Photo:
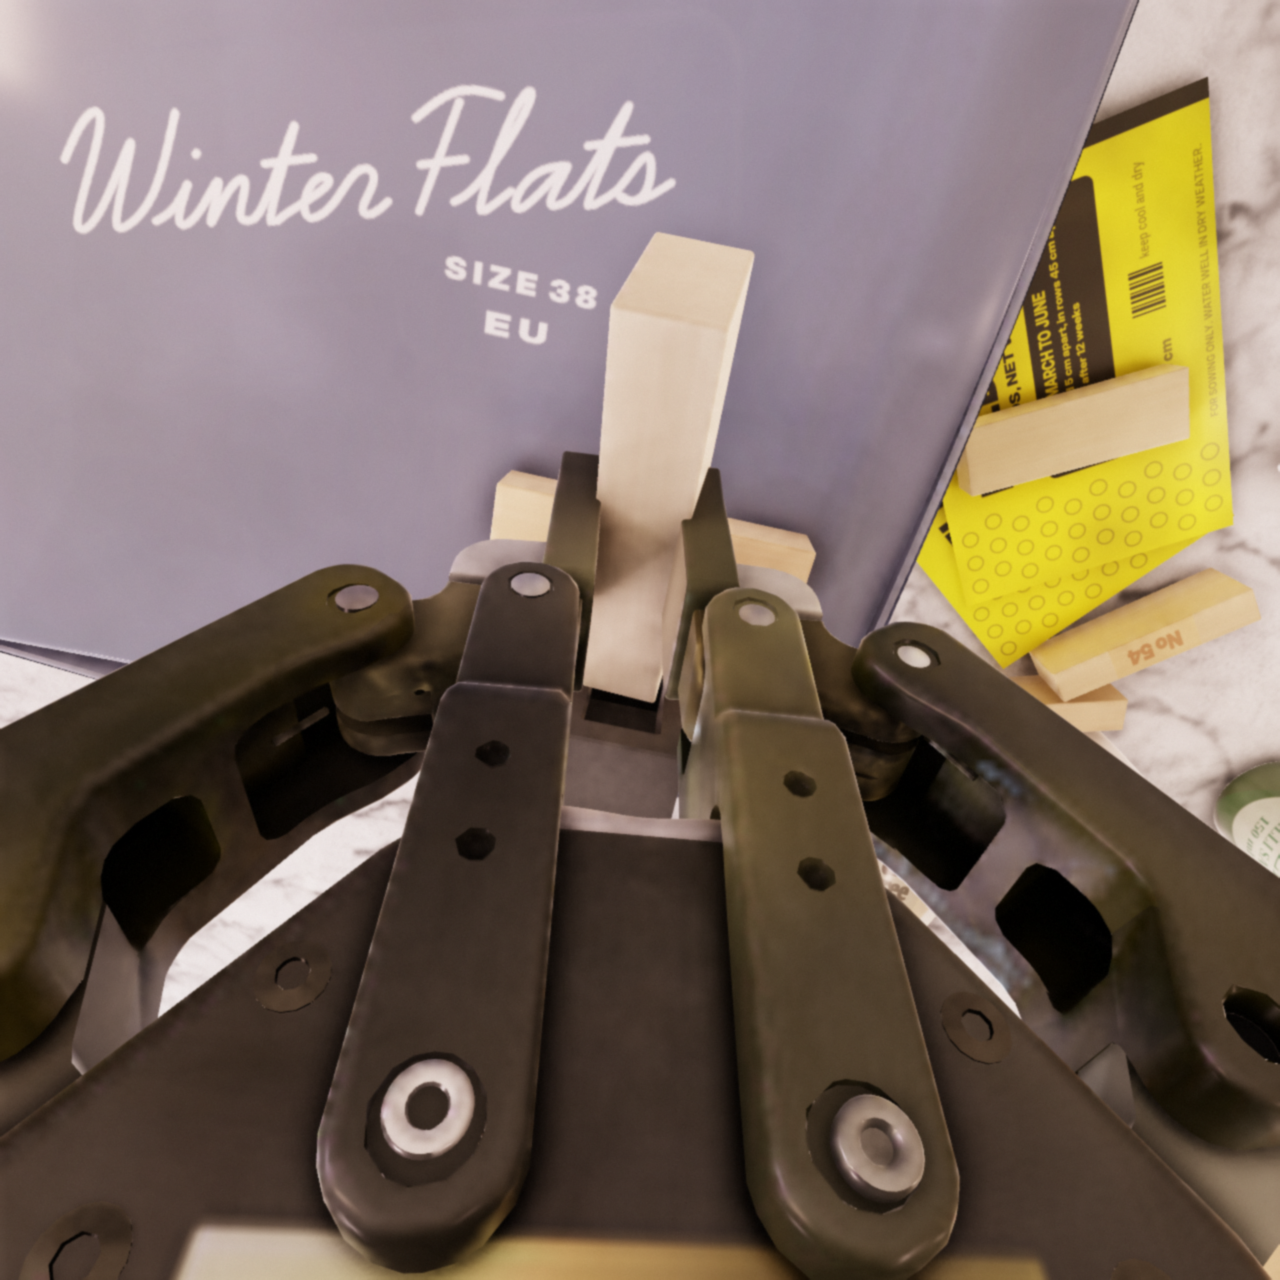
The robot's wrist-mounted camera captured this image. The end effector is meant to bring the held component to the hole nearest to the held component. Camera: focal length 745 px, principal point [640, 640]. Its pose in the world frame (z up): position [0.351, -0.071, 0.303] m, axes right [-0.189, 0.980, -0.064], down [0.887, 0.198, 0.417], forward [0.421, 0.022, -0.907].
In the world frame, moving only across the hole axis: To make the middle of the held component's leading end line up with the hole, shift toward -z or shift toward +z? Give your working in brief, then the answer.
Move to the right ≈ 0.6 mm, along [0.00, 1.00, 0.02]
Move further from the camera ≈ -6.1 mm, along [0.00, 0.02, -1.00]
z: 0.6 × 0.02 + -6.1 × -1.0 = 6.1 mm
So: +z

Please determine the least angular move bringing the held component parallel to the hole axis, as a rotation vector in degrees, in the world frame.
[0, -23, -3]

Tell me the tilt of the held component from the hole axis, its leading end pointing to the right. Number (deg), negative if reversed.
2

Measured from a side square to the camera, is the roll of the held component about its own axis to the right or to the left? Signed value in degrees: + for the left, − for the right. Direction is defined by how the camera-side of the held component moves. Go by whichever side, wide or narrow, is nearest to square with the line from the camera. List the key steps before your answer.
Across its leading end, its midline runs from [598, 640] to [667, 657]
Square to the camera, that would run from [597, 643] to [668, 654]
So it's rolled about 7° to the left
So: 7

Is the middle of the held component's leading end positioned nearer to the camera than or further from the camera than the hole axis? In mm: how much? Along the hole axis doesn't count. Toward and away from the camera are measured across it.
further, 6.1 mm

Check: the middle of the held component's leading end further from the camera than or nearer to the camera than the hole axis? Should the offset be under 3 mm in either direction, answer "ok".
further

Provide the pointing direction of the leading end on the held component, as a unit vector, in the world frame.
[0.92, 0.05, -0.40]

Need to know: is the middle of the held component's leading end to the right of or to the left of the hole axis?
left

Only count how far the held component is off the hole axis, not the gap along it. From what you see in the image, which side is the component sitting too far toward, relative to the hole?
The left

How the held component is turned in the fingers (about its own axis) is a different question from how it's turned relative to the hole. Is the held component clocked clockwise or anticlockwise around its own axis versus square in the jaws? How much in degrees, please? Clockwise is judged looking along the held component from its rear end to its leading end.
clockwise, 12°

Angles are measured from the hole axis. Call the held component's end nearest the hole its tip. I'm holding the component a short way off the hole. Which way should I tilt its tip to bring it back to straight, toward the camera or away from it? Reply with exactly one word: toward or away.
toward

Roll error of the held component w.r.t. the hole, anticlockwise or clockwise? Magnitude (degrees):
clockwise, 6°

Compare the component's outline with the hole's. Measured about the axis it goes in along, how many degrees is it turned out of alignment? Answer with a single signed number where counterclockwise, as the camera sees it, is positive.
-6 degrees
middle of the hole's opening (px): [626, 693]
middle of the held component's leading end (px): [632, 648]
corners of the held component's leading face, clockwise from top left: [614, 599], [679, 614], [654, 704], [581, 686]
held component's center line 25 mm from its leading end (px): [646, 559]
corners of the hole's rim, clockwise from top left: [597, 658], [666, 672], [660, 735], [580, 718]
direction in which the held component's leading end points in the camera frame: [-0.10, 0.66, 0.75]
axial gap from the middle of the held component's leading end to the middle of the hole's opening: 7.2 mm
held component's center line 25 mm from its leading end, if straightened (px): [657, 534]
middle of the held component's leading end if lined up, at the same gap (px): [633, 662]
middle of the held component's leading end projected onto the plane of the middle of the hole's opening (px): [626, 679]
